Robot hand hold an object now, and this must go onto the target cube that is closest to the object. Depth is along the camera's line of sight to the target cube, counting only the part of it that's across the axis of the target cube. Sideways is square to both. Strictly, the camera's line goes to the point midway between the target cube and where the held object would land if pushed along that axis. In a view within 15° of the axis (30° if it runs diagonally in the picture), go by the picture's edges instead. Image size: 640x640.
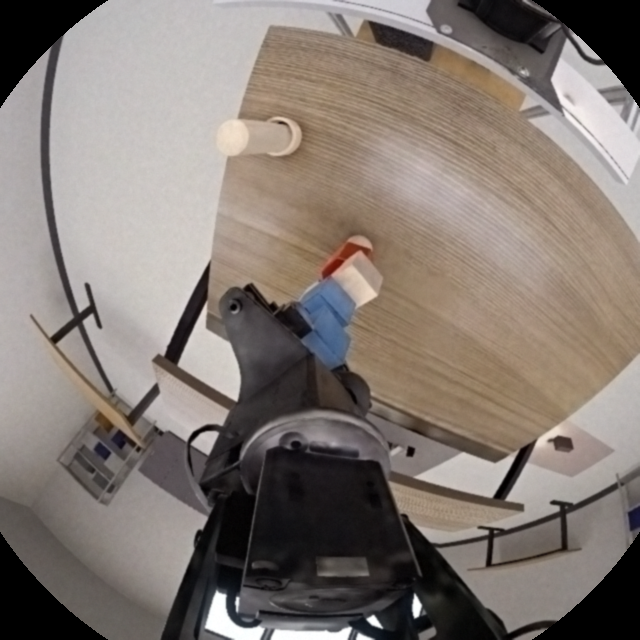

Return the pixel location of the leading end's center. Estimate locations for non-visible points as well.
(321, 333)

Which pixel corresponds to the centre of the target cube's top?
(318, 319)

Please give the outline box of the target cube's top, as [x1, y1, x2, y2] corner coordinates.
[289, 291, 349, 343]

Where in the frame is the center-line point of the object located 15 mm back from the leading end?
(314, 344)

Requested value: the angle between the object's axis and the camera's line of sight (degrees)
32

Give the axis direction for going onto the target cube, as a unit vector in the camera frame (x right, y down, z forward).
[0.31, -0.56, 0.77]

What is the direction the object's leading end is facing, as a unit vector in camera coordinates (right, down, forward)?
[0.26, -0.43, 0.86]

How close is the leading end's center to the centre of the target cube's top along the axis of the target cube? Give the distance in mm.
6.4 mm

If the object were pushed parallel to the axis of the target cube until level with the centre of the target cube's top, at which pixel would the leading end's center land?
(323, 327)

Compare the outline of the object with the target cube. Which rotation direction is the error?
Clockwise

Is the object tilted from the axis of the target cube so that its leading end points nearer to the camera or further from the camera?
Further

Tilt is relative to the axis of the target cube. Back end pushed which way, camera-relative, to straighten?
Away from the camera.

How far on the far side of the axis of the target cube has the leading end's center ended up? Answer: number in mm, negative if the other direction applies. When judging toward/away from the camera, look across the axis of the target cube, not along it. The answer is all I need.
3.9

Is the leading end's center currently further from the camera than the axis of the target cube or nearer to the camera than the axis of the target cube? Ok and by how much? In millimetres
3.9 mm further

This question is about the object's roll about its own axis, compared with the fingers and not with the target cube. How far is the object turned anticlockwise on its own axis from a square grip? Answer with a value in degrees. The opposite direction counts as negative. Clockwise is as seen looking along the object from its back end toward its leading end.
0

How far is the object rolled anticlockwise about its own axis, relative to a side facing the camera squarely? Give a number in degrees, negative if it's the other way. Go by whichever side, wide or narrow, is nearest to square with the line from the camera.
-27
